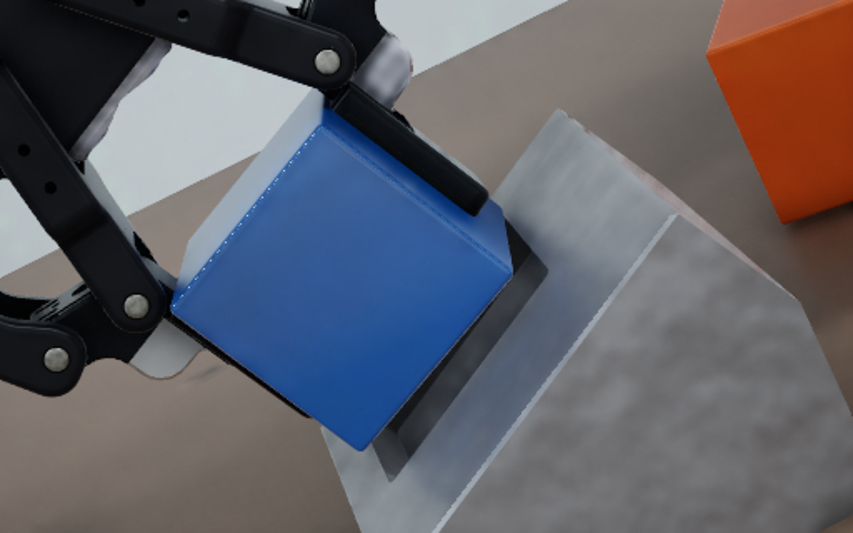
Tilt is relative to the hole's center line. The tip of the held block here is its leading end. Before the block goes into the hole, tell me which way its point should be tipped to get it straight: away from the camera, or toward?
Away
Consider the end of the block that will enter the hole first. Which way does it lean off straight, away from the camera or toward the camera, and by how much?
Toward the camera, 5°
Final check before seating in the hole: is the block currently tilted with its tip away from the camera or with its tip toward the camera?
It is tilted with its tip 5° toward the camera.
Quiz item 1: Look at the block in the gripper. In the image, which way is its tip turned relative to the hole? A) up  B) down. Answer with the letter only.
B
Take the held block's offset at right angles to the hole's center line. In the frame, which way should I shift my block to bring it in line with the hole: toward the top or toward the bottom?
bottom
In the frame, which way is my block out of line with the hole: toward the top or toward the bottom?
top
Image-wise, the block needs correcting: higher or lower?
Lower
